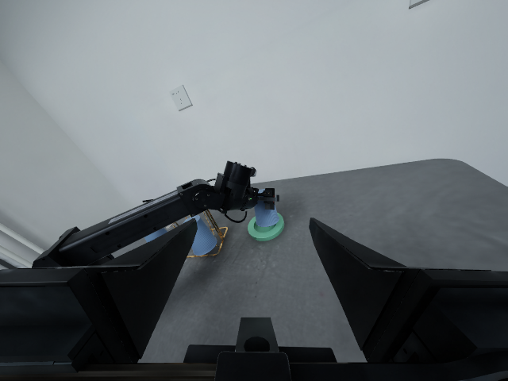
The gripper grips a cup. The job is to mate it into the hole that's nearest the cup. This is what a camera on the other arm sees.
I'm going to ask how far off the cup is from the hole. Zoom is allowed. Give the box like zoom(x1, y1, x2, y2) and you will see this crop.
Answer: zoom(210, 160, 310, 260)
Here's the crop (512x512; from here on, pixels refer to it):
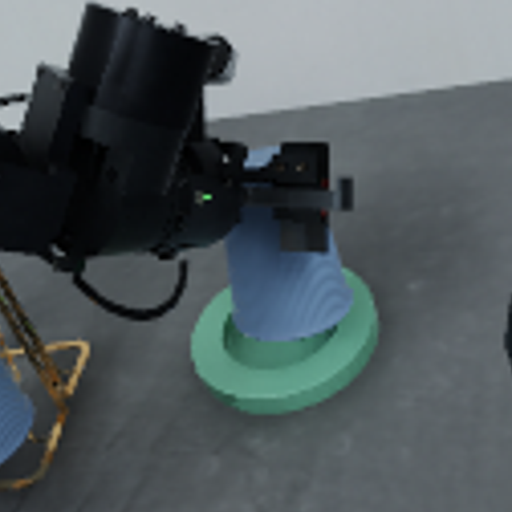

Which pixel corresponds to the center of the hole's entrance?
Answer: (280, 322)

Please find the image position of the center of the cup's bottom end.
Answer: (292, 306)

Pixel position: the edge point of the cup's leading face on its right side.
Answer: (350, 291)

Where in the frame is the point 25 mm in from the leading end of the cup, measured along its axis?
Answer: (285, 275)

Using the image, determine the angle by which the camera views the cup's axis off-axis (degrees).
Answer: 59

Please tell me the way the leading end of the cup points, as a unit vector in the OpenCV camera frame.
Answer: [0.22, 0.92, 0.33]

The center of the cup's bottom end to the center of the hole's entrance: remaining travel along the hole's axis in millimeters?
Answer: Hard to tell from this far: roughly 0 to 30 mm. A closer look would help.

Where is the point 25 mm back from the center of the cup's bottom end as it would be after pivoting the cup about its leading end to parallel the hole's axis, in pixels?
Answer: (282, 279)

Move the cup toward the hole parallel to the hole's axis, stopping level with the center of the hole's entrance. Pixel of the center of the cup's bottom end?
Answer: (298, 323)

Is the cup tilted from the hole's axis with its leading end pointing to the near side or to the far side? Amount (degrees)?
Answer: 9° to the near side

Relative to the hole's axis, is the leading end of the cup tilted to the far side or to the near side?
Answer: near side

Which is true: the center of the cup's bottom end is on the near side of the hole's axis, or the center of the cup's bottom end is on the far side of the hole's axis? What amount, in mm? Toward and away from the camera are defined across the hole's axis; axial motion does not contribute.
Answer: Unclear from this view: somewhere between 16.0 mm to the near side and 2.0 mm to the far side. A closer look or another angle would help.
